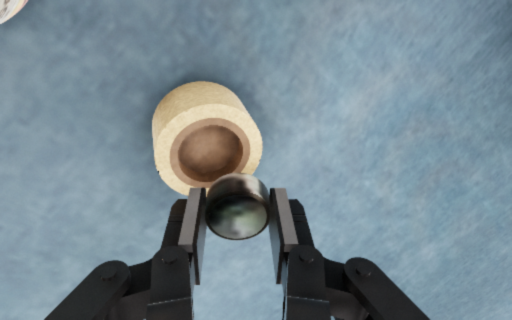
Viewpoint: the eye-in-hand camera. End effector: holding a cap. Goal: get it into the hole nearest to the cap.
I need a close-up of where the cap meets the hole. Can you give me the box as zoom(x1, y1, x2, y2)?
zoom(120, 100, 310, 290)
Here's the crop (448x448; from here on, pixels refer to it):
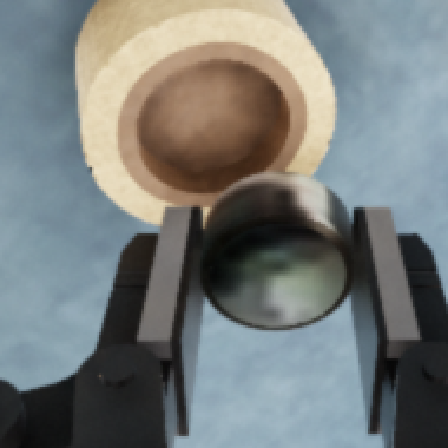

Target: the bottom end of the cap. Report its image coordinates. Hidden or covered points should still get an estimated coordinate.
[277, 230]

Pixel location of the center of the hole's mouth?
[214, 130]

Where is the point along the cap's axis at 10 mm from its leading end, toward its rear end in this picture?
[278, 263]

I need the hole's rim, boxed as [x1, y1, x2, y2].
[136, 59, 290, 193]

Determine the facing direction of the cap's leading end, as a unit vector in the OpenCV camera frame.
[-0.07, -0.54, 0.84]

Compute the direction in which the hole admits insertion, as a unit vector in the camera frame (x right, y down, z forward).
[-0.29, -0.52, 0.80]

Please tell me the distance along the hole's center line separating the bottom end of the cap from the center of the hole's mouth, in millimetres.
15.4 mm

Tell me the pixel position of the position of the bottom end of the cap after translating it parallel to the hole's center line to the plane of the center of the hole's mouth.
[260, 187]

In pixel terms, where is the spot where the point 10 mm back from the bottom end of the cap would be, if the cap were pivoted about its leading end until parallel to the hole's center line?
[290, 262]

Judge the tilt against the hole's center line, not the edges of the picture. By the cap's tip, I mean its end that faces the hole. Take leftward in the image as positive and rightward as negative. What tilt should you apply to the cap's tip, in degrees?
12.2°

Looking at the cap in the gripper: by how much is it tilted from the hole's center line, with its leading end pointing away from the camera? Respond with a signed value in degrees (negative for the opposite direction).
3.2

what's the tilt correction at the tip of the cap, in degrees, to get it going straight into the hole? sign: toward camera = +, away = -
+3.2°

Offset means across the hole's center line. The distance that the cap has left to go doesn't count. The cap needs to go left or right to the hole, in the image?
Left

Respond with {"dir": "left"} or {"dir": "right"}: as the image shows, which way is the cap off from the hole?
{"dir": "right"}

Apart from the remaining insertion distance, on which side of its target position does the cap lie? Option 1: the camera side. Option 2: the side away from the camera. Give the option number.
2

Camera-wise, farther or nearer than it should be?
Farther
